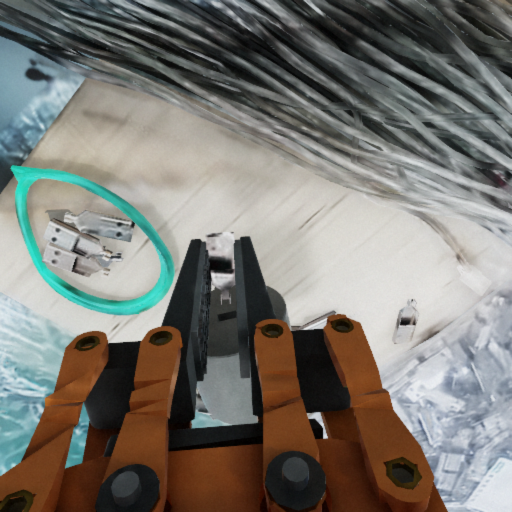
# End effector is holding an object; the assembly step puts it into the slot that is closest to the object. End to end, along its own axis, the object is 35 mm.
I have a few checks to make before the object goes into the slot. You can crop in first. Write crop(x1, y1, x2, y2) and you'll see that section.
crop(150, 220, 310, 380)
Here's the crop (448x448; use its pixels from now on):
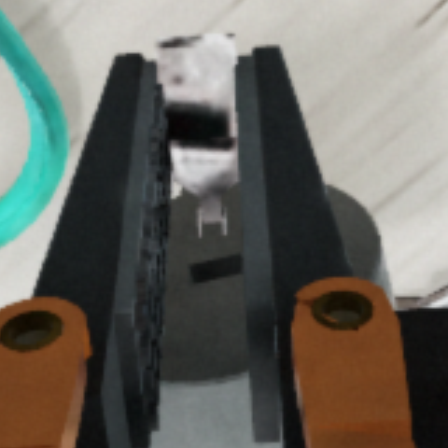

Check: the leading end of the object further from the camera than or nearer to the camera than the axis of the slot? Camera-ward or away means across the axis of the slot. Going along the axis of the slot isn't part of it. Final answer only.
Nearer

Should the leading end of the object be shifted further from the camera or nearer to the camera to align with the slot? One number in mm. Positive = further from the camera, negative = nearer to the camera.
+2.0

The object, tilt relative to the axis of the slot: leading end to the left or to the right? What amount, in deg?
Left, 10°

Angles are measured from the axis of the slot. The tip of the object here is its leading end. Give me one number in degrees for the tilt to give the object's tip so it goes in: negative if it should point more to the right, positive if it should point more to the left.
-10°
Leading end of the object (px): (212, 228)
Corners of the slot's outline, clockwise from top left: (187, 265), (260, 248), (262, 268), (187, 285)
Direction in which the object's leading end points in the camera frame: [0.04, 0.87, 0.49]
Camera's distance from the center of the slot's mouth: 19.2 cm
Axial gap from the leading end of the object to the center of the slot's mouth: 9.8 mm
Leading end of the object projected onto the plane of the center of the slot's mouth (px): (227, 273)
